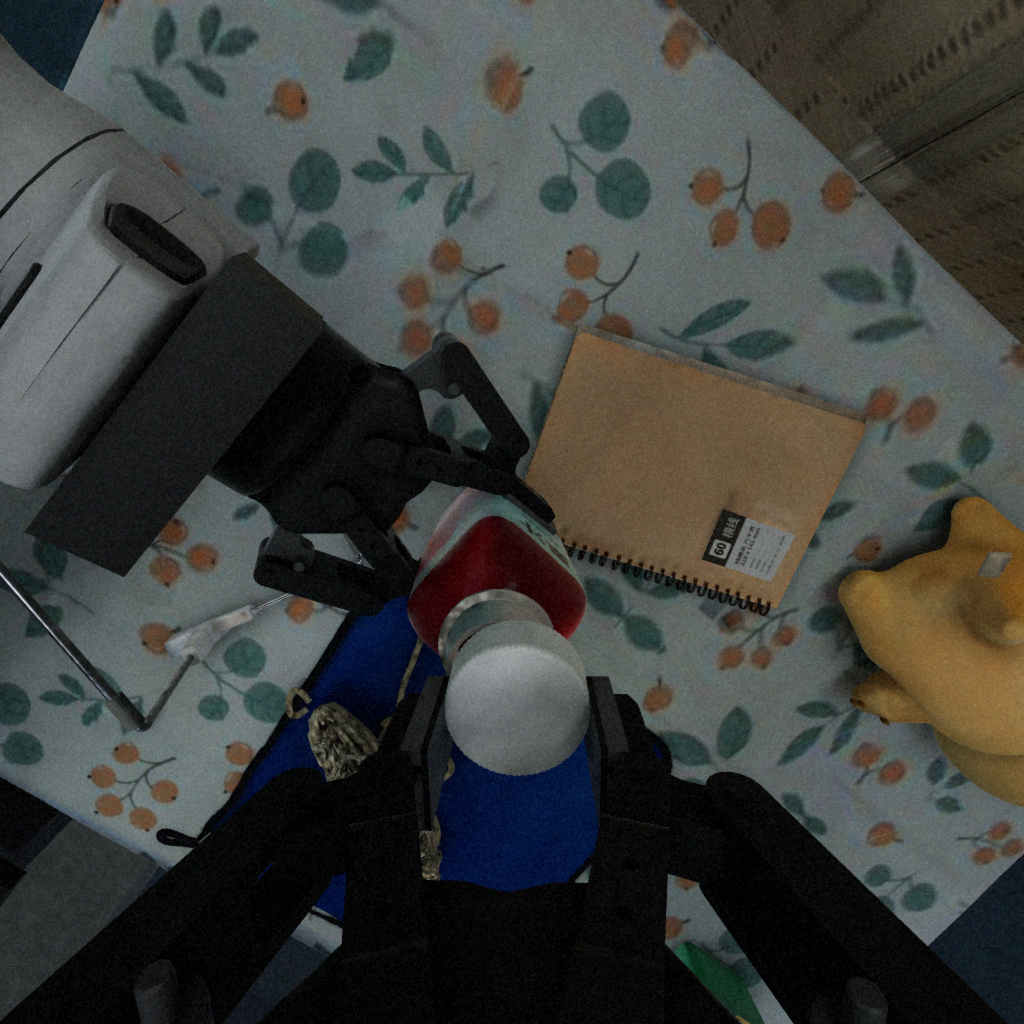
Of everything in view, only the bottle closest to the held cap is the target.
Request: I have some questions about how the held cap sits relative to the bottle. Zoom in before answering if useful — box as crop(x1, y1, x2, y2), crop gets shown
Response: crop(440, 550, 660, 770)
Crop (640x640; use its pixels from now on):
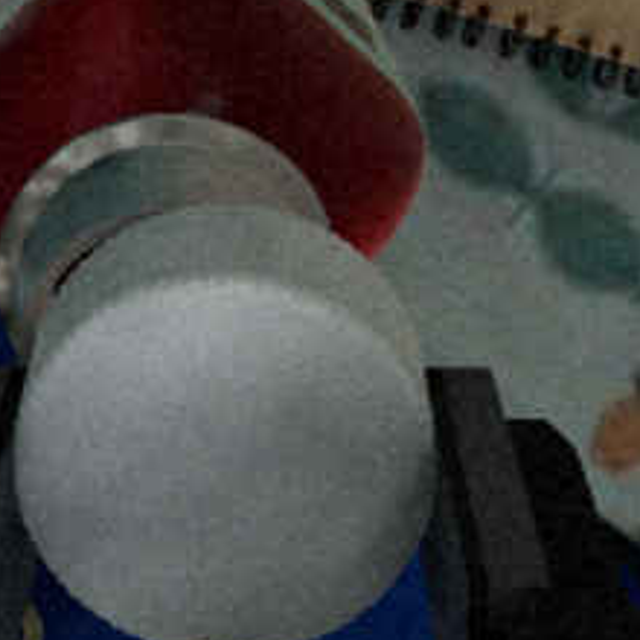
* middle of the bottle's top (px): (168, 349)
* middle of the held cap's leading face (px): (227, 385)
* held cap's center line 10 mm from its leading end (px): (225, 438)
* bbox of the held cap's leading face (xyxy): [32, 201, 424, 559]
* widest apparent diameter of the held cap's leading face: 393 px
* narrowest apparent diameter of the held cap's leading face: 355 px
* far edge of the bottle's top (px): (174, 485)
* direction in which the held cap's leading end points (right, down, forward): [0.03, -0.21, 0.98]
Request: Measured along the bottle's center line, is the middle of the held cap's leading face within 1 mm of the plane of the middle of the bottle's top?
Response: no
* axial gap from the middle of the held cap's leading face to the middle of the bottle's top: 8 mm
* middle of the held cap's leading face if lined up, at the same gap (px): (168, 387)
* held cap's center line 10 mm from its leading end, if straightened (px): (231, 440)
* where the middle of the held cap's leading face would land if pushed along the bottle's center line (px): (224, 347)
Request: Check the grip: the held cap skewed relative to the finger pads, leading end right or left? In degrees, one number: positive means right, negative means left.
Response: 0
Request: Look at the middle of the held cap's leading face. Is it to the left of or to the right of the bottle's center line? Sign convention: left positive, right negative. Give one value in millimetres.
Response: -6
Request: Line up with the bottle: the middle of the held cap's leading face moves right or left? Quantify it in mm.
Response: 6 mm left
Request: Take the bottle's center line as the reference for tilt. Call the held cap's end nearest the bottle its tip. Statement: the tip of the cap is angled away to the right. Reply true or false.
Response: true
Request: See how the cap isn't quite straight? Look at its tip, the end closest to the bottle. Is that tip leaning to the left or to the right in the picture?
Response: Right
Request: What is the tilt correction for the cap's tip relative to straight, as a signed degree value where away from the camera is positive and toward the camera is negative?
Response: -2°
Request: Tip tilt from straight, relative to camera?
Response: 2° away from the camera.
